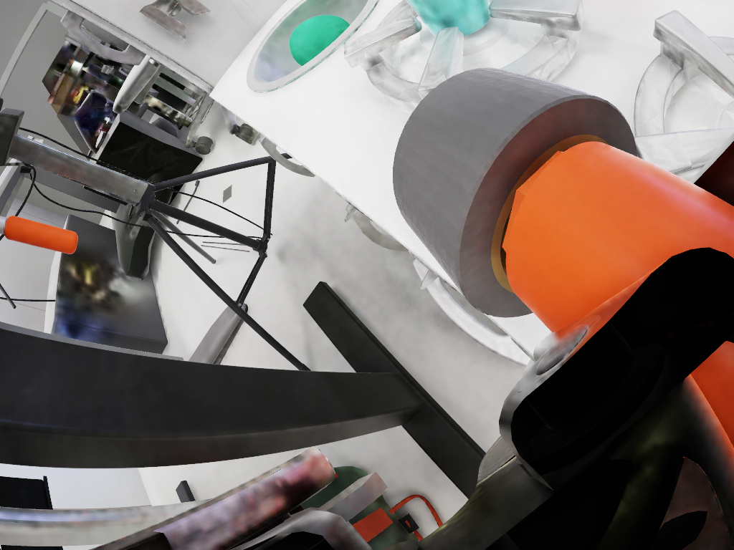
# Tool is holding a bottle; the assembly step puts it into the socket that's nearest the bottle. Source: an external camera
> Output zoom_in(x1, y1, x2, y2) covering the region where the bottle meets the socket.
zoom_in(294, 20, 734, 460)
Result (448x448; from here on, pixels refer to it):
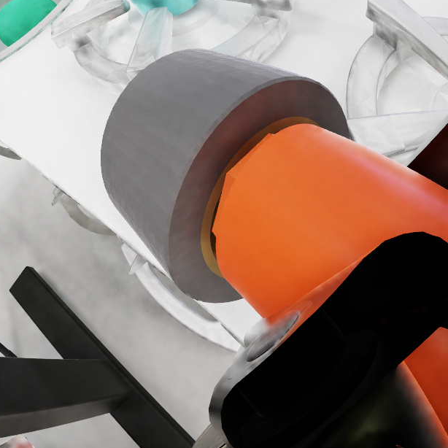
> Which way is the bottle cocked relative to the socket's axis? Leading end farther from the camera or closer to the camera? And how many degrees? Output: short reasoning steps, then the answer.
Leading end at (270, 202)
30 mm back along its center line: (386, 291)
If it were straight, that would be at (382, 300)
The difference has a component of 2.1 px closer to the camera
At about 1.21 px/mm, that's 2.1 / 1.21 = 1.7 mm
Its tail end leans asin(1.7 / 30) = 3° that way, so its leading end points farther from the camera
=> farther, 3 degrees
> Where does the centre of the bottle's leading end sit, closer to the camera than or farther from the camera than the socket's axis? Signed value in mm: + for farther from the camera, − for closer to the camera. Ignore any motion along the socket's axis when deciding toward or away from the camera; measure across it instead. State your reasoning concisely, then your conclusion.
Leading end at (270, 202), socket at (275, 205)
Gap along the axis ≈ 3.5 mm
Pushed straight in, it lands at (259, 194)
Its miss has a component of 20.2 px closer to the camera
Scale that way ≈ 2.63 px/mm
Offset = 20.2 / 2.63 = 7.7 mm
=> -7.7
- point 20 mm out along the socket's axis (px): (340, 259)
